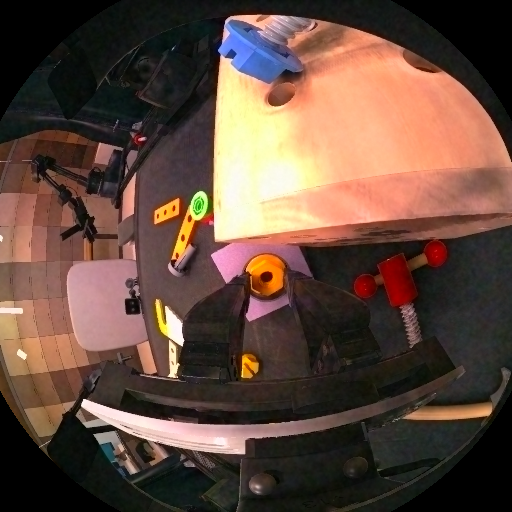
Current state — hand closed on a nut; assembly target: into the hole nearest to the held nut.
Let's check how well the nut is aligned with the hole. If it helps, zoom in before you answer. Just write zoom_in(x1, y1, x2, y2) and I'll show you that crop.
zoom_in(220, 210, 320, 310)
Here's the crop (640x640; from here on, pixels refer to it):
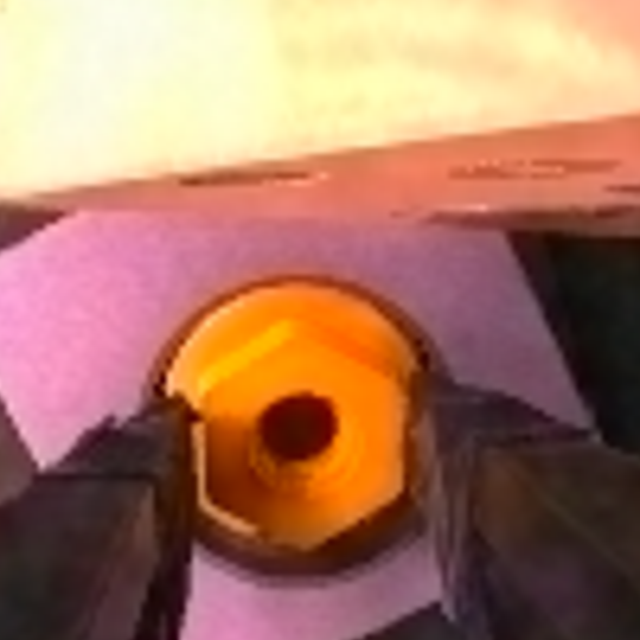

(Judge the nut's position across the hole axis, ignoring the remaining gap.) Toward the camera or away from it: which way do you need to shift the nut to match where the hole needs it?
Away

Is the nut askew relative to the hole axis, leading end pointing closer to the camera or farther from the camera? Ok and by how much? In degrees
closer, 1°

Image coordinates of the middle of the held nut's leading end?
[296, 414]

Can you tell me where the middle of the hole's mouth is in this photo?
[300, 438]

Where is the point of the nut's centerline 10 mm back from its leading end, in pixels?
[301, 438]

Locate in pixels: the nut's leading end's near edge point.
[275, 284]

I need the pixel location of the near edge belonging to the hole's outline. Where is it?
[276, 289]

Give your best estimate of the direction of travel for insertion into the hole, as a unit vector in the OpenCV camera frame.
[0.01, -0.18, 0.98]

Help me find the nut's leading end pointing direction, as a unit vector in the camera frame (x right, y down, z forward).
[-0.01, -0.20, 0.98]

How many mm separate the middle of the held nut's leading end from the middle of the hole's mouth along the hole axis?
Hard to tell from this far: about 0 to 11 mm. A closer look would settle it.

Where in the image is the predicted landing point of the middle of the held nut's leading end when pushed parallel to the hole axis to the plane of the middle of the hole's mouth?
[295, 408]

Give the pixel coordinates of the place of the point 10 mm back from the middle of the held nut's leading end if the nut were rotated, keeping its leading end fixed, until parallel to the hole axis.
[300, 437]
